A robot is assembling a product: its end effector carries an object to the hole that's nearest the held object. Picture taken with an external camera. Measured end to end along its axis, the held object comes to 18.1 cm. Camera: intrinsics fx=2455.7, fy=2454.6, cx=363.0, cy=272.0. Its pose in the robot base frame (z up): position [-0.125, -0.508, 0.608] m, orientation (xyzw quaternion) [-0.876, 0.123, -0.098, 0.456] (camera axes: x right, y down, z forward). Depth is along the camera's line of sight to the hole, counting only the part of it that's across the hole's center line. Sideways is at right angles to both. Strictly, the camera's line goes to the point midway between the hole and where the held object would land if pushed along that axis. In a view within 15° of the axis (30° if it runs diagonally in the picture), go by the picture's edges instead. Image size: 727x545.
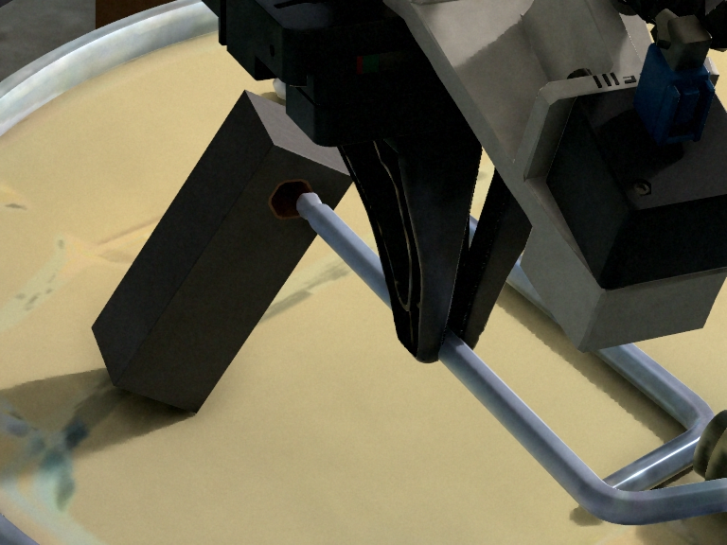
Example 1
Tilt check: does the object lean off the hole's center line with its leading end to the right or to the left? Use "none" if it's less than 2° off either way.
Left
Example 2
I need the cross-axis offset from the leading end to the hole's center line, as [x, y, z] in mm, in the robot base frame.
[-1.6, 0.0, -3.4]
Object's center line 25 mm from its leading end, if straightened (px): [332, 252]
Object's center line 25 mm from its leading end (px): [340, 237]
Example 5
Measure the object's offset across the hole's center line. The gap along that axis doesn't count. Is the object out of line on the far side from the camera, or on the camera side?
On the camera side, 2.4 mm.
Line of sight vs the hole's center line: 37°
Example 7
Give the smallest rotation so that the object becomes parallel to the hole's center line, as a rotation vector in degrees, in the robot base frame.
[10, 0, -5]
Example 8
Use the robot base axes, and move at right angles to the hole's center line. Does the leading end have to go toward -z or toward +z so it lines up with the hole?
-z
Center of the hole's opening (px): [291, 199]
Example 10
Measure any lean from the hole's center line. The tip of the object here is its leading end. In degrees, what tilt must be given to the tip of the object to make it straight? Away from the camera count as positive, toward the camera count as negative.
-6°
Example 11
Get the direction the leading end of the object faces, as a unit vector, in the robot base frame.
[-0.09, 0.98, -0.17]
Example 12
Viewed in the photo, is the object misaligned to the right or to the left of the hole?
Right
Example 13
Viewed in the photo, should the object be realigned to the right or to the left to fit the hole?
Left
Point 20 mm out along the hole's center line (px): [312, 239]
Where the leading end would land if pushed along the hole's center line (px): [297, 188]
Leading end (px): [304, 201]
